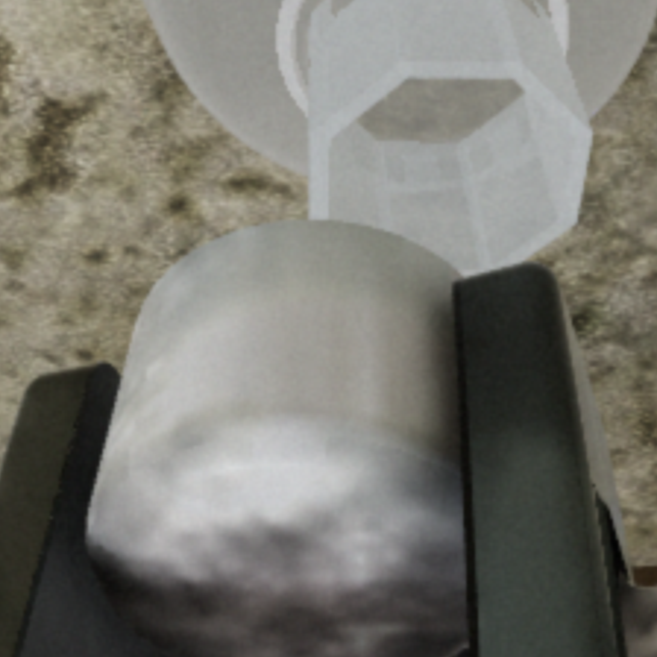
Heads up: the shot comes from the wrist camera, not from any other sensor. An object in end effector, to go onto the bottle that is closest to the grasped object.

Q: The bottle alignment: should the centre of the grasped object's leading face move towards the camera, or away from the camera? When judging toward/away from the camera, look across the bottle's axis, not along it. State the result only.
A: Towards
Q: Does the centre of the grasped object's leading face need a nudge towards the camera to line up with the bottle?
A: Yes
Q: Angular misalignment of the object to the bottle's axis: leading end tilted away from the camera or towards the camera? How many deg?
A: Away, 4°
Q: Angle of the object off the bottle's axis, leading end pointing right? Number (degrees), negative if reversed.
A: 3
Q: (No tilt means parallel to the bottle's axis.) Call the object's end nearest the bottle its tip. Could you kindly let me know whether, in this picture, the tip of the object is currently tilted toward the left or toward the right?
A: The tip is tilted toward the right.
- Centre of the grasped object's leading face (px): [314, 367]
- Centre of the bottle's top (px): [450, 181]
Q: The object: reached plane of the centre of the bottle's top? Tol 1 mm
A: No
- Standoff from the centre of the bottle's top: 9 mm
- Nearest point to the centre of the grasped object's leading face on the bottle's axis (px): [463, 254]
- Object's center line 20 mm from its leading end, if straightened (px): [319, 582]
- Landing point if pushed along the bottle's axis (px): [312, 292]
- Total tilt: 5°
